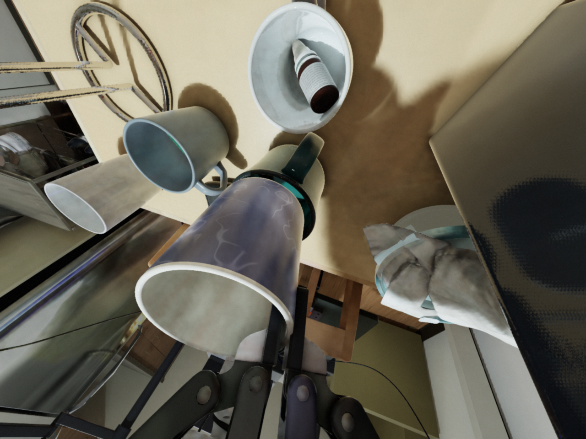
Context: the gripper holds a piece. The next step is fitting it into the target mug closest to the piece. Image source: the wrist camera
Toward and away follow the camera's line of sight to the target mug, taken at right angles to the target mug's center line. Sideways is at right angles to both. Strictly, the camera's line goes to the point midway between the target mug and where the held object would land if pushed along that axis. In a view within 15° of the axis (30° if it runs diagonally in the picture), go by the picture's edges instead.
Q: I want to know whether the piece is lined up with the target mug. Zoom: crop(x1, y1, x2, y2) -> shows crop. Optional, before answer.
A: crop(70, 40, 400, 370)
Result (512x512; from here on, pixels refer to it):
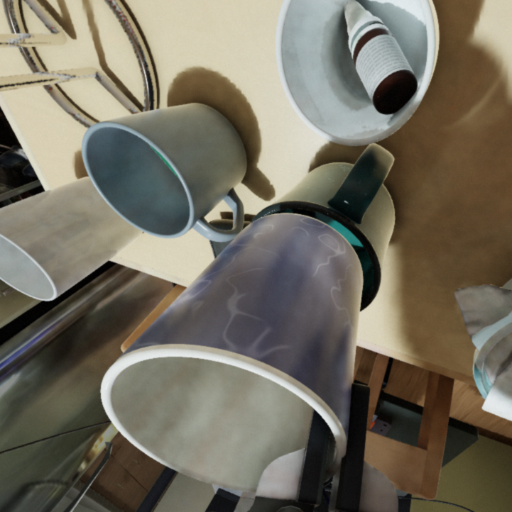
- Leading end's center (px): [296, 275]
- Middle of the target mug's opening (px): [310, 268]
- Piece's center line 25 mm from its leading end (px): [284, 303]
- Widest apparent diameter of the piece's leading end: 136 px
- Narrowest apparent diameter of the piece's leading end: 108 px
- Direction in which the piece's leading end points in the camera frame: [0.12, -0.55, 0.82]
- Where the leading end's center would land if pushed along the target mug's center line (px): [321, 237]
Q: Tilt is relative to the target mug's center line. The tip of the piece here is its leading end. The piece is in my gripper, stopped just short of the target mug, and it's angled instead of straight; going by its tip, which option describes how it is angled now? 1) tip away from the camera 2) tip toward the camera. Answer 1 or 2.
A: 1
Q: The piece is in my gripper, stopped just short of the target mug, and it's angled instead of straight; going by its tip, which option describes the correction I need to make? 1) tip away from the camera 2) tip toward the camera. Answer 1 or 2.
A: 2
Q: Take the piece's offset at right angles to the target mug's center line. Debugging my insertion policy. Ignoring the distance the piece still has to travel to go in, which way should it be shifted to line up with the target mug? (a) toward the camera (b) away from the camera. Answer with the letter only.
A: b
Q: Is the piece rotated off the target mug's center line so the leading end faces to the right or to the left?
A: Left
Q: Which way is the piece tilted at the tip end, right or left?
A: Left
